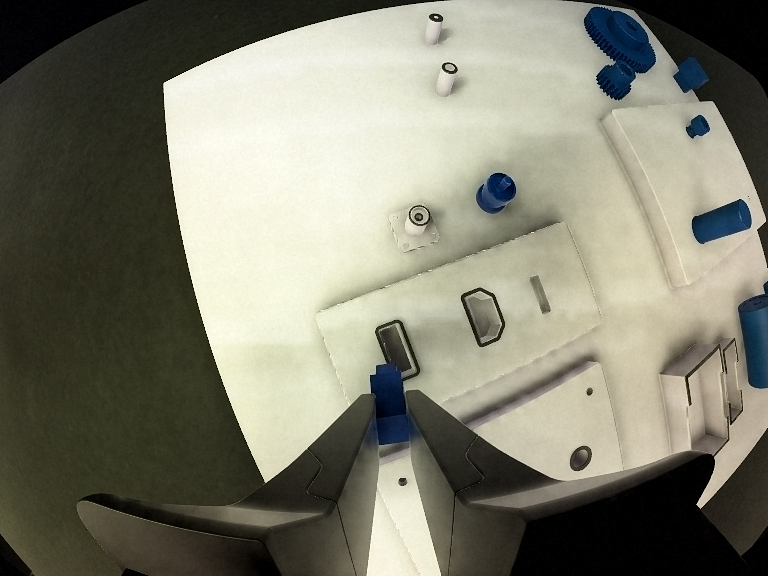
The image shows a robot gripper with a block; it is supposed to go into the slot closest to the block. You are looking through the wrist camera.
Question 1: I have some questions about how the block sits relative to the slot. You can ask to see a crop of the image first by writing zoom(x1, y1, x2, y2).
zoom(300, 280, 470, 450)
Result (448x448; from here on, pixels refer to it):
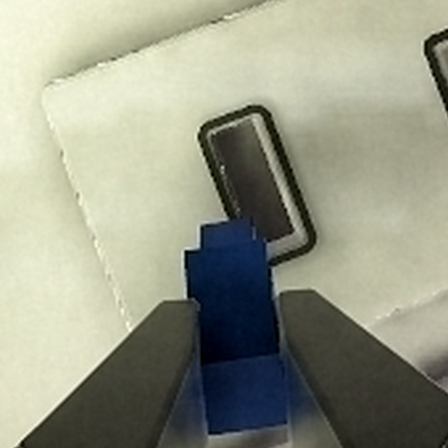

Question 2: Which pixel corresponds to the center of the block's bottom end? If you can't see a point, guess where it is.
[237, 282]

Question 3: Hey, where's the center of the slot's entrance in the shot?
[257, 188]

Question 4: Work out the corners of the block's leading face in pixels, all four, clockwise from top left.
[200, 224], [251, 216], [273, 335], [224, 342]

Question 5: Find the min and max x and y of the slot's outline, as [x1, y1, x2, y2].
[209, 115, 305, 260]

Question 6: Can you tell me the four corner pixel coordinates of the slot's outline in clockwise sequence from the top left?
[209, 134], [258, 115], [305, 241], [257, 260]

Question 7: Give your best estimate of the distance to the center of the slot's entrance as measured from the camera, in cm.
13.2 cm

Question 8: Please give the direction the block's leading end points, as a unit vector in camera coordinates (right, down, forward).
[-0.01, -0.21, 0.98]

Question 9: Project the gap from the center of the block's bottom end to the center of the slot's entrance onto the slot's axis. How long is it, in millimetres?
Can't tell exactly from nearly end-on: roughly 9 to 23 mm. A side view would help.

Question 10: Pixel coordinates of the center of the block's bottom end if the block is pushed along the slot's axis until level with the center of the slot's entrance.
[232, 267]

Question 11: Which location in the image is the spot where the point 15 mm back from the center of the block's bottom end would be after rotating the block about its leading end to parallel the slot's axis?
[246, 303]

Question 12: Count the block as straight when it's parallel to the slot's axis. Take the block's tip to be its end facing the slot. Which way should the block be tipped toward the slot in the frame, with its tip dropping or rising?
dropping

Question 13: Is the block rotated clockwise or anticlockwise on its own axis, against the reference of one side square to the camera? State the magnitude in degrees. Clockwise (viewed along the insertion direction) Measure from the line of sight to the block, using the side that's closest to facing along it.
7.2° anticlockwise

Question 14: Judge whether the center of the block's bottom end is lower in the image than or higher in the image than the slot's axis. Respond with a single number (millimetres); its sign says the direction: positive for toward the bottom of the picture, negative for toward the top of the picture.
11.5

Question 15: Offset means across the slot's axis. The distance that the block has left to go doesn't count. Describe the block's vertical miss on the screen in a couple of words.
Too far down

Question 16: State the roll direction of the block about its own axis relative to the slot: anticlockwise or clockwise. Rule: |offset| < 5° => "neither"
clockwise

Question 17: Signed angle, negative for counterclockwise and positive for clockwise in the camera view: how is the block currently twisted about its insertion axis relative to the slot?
10.3°

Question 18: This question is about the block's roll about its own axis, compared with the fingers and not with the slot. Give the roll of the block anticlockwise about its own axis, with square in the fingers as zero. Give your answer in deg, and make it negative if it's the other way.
5.6

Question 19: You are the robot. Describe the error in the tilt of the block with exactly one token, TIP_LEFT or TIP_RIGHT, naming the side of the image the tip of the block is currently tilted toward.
TIP_RIGHT

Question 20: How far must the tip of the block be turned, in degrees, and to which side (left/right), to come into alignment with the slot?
2.2 degrees, left
